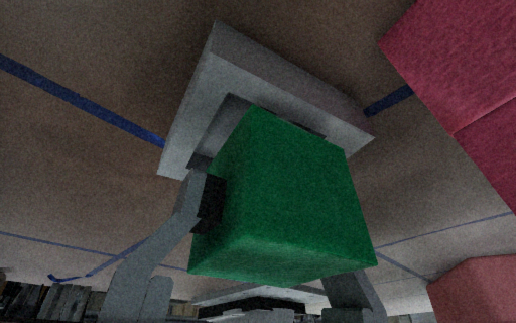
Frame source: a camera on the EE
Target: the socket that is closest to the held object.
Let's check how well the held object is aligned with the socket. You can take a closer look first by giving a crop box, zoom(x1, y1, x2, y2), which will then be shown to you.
zoom(140, 43, 420, 323)
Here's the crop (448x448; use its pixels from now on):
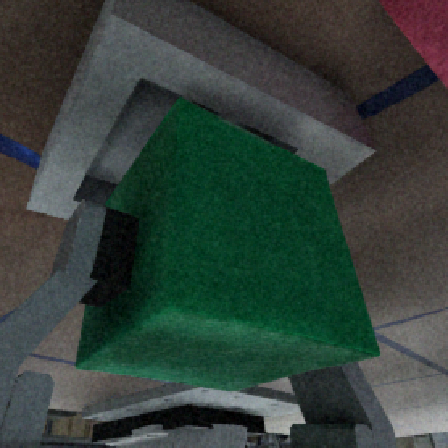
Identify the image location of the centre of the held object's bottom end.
[205, 189]
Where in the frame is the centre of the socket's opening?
[177, 176]
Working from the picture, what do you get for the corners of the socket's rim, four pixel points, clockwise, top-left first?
[140, 76], [299, 149], [199, 237], [70, 200]
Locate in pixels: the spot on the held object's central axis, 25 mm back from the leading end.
[203, 264]
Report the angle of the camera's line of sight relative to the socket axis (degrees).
49
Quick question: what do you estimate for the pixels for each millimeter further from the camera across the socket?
2.0
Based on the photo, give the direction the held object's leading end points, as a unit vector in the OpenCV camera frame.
[0.05, -0.77, 0.63]
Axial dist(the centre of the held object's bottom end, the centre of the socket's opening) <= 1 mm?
No
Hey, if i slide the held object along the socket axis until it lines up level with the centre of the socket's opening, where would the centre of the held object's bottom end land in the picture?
[204, 169]
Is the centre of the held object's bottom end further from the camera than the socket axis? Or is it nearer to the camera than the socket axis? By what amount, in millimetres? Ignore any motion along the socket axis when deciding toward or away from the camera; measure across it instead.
2.6 mm nearer
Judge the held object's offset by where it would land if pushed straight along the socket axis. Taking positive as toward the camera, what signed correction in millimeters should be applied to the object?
-2.6 mm
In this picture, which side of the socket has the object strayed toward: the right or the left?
It has strayed toward the right.
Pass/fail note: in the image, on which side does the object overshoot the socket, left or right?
Right
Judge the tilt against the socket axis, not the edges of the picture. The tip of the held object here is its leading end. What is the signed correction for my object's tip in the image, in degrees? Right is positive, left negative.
-5°
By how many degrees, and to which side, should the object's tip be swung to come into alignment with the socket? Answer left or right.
5 degrees, left
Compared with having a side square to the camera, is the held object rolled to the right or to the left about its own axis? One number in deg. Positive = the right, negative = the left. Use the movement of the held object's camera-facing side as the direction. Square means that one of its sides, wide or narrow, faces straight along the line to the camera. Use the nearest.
32
